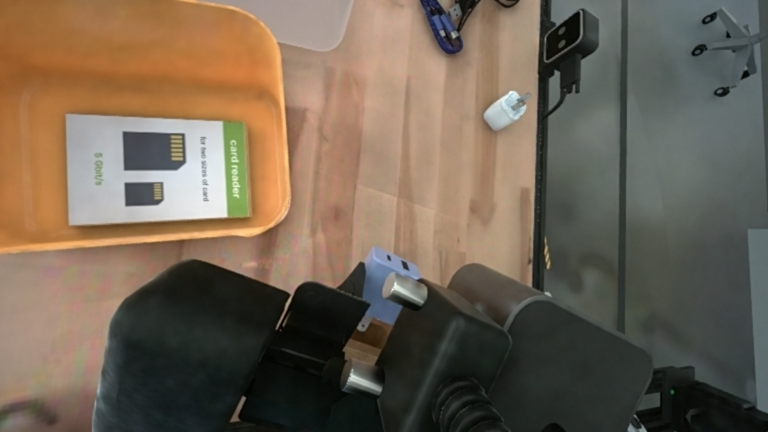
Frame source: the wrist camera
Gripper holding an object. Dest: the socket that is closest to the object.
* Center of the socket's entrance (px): (364, 331)
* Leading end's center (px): (360, 323)
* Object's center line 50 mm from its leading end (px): (393, 269)
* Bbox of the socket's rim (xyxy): [339, 311, 389, 352]
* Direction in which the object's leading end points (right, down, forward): [-0.48, 0.85, 0.21]
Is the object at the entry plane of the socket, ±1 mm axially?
No
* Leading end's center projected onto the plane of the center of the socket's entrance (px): (357, 328)
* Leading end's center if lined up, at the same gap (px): (367, 326)
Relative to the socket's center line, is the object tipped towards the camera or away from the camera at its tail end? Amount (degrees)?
Towards, 1°
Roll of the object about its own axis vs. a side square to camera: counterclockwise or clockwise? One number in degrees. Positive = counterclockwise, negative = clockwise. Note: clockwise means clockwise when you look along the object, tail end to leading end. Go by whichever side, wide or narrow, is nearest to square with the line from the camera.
20
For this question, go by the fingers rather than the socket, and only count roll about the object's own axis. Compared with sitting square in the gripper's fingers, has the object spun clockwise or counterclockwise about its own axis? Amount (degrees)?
Clockwise, 1°
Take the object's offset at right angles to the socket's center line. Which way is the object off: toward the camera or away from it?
Toward the camera, 2.8 mm.
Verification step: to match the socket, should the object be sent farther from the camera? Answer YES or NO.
YES
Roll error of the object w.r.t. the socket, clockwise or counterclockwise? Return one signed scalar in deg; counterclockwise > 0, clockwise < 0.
-2
